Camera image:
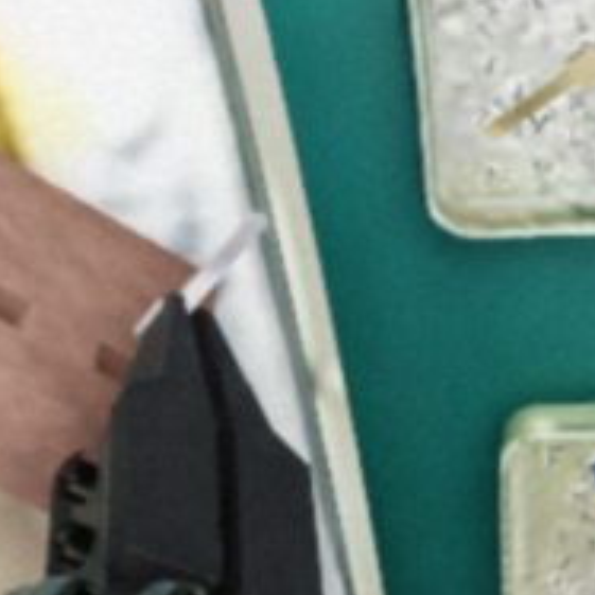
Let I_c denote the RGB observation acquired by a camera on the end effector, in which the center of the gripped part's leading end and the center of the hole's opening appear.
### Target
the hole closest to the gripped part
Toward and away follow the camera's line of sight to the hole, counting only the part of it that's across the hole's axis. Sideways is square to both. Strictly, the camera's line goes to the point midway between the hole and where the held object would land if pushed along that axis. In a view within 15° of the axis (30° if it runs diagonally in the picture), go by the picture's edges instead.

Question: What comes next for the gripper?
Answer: Twist the gripped part 8° clockwise, as seen from its rear end. Shift the gripped part 5.4 mm closer to the camera. Then slide it straight in.
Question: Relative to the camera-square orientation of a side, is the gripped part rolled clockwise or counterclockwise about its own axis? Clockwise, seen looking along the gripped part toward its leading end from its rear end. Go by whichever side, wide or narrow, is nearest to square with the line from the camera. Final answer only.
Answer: counterclockwise
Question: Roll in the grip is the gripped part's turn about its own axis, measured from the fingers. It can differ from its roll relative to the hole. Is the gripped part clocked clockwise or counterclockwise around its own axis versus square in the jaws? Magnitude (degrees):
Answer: Hard to tell from this view: probably between 9° clockwise and 18° counterclockwise. A closer look or another angle would help.
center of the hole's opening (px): x=128, y=371
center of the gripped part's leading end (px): x=154, y=341
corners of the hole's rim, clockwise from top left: x=99, y=340, x=160, y=374, x=156, y=403, x=93, y=369
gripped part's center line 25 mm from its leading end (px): x=248, y=233
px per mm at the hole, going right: 6.5
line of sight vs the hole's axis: 53°
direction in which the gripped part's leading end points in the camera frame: [-0.54, 0.63, 0.56]
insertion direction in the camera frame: [-0.52, 0.62, 0.58]
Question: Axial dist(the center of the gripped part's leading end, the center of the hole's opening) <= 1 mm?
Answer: no
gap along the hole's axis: 3.8 mm
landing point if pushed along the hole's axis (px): x=141, y=356
